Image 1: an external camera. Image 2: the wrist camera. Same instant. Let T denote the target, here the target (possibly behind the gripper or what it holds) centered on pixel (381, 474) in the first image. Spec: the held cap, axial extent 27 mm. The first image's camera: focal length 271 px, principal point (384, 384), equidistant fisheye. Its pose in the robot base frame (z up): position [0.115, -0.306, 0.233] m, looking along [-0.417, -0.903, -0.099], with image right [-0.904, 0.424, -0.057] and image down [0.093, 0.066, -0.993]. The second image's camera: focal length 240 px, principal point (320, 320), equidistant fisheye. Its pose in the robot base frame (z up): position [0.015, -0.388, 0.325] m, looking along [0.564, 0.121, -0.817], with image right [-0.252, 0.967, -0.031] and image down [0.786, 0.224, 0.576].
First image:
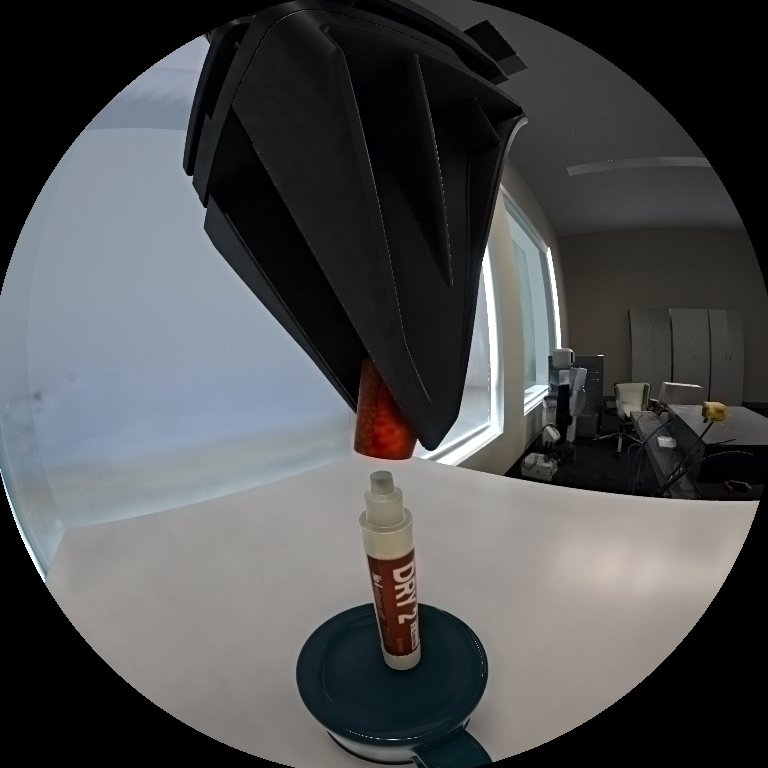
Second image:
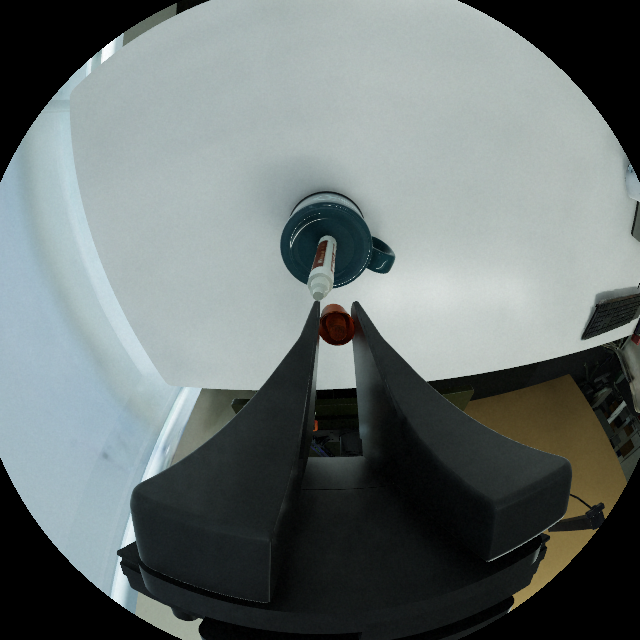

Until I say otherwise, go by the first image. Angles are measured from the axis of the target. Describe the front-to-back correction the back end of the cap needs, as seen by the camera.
Leaning toward the camera

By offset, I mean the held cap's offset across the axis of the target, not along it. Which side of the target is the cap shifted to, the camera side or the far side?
The camera side, 11.5 mm.

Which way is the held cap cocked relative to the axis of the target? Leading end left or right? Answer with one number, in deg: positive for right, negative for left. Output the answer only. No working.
-11

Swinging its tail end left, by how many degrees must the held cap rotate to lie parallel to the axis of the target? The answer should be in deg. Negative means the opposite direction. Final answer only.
+11

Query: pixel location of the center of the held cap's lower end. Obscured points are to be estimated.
(382, 453)

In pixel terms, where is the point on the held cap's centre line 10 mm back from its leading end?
(388, 413)

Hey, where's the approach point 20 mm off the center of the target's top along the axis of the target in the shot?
(376, 409)

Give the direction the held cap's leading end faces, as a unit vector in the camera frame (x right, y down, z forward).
[-0.14, 0.99, -0.08]

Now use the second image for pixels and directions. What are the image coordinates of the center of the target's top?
(318, 296)

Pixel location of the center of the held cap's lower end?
(334, 315)

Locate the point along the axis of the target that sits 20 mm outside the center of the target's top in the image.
(316, 314)

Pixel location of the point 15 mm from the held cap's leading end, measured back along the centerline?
(334, 325)

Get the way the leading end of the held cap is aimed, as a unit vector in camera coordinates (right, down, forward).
[0.04, -0.34, 0.94]

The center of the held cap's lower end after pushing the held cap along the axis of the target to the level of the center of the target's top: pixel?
(333, 305)

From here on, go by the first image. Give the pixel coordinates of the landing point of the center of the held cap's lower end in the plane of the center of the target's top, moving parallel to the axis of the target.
(385, 492)

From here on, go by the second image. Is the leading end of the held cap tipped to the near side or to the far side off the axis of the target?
Far side
